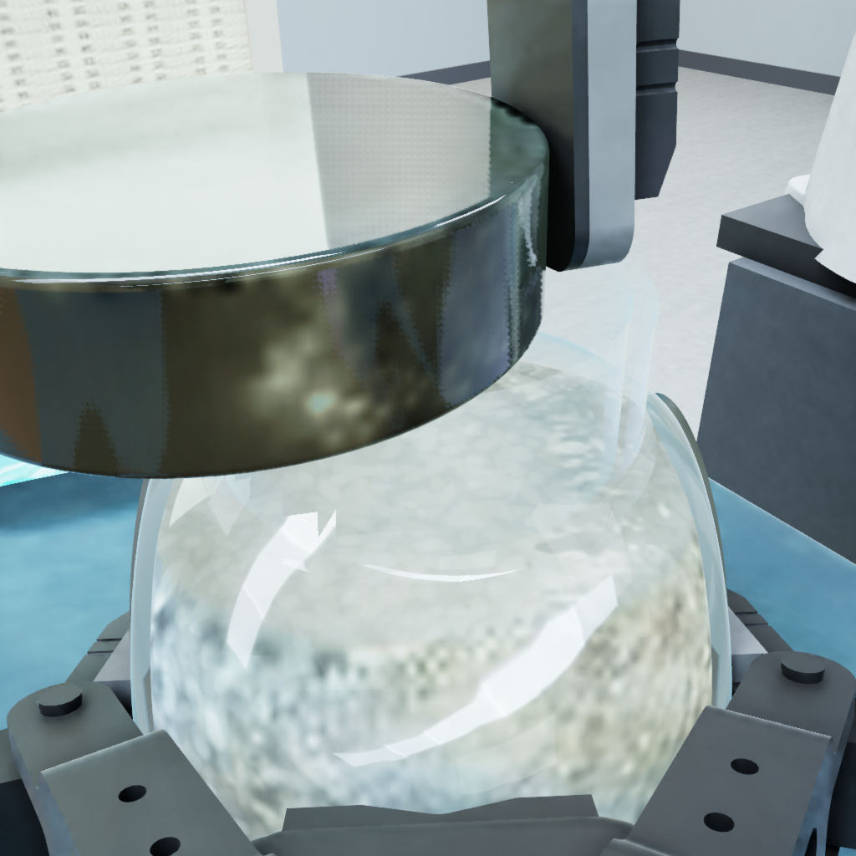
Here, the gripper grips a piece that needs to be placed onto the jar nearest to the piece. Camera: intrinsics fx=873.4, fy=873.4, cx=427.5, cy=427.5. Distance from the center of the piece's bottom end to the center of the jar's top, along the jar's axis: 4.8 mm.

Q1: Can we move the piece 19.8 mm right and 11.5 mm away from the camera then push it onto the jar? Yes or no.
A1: Yes. It's already straight, so go ahead.
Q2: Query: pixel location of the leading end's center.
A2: (244, 302)
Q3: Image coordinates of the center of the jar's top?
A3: (414, 287)
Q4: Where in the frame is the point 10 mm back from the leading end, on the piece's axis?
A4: (230, 214)
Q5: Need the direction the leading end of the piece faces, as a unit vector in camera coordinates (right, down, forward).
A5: [0.03, 0.83, 0.56]
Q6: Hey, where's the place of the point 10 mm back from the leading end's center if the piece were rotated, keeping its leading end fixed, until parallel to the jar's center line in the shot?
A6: (232, 214)
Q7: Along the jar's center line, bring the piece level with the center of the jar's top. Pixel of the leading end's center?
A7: (250, 341)
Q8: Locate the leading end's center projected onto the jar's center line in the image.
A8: (412, 252)
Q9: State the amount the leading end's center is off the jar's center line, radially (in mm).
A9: 22.9
